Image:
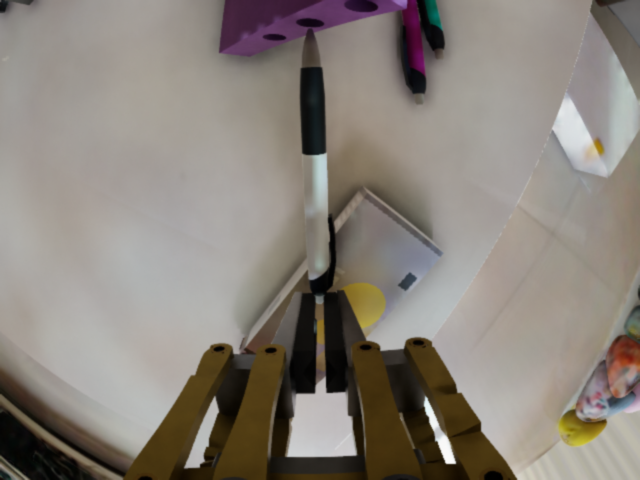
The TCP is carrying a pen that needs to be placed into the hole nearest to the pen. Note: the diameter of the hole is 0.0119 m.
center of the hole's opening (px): (310, 23)
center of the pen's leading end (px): (310, 28)
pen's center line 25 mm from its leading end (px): (311, 84)
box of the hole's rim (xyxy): [296, 18, 324, 27]
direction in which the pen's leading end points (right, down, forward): [-0.03, -0.88, -0.48]
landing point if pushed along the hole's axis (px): (310, 20)
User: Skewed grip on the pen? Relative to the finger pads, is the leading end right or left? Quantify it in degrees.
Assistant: 0°
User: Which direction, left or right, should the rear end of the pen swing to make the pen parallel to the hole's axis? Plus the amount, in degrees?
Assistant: 6° left
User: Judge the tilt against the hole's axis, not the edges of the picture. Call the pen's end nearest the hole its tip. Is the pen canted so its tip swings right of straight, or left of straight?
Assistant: Left
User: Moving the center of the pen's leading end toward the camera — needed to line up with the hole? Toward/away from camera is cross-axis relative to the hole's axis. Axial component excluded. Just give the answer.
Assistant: no
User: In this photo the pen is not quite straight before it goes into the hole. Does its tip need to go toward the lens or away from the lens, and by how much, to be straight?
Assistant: Away from the lens, 8°
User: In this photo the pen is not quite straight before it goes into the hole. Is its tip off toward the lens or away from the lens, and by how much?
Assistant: Toward the lens, 8°
